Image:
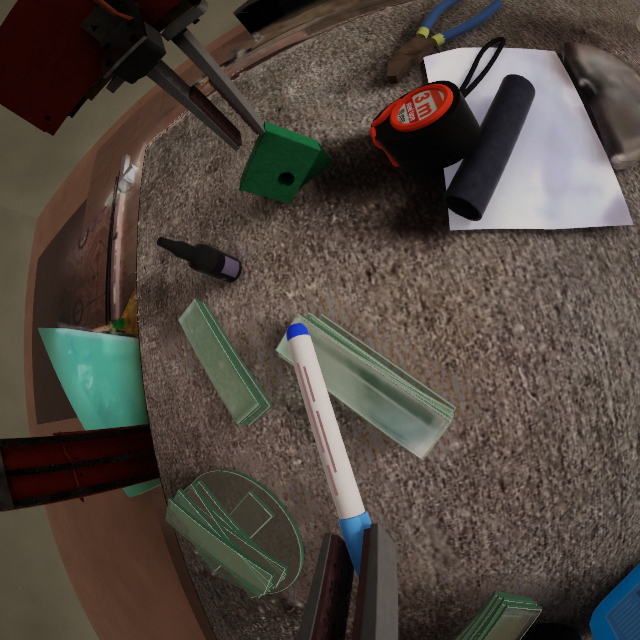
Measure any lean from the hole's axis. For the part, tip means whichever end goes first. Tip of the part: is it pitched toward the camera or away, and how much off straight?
Toward, 8.5°

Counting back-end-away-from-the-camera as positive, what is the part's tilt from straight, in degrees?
8.5 degrees

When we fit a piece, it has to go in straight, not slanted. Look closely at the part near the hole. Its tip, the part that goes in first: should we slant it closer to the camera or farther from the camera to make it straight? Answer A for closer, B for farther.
B

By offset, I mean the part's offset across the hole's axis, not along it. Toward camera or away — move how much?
3.6 mm away from the camera.

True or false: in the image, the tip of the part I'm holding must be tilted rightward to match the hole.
True

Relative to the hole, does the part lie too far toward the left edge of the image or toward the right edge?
It lies too far toward the left edge.

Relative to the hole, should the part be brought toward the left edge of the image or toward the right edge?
It should be brought toward the right edge.

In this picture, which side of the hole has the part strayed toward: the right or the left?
It has strayed toward the left.
